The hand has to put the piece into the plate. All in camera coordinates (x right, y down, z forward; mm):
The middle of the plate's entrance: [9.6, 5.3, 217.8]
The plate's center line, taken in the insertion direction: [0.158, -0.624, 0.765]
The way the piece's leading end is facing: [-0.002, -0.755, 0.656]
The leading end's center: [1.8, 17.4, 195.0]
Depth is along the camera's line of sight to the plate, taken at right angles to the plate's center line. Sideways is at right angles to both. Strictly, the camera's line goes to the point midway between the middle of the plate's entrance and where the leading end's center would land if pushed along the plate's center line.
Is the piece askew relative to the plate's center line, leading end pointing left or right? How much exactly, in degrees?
Left, 10°
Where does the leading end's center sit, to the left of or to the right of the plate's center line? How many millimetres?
Left, 4.4 mm
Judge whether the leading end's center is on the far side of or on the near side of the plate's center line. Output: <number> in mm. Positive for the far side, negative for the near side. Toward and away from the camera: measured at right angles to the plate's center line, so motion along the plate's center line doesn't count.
-4.5
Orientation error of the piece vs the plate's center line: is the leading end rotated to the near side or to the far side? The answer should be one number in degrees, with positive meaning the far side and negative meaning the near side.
-9
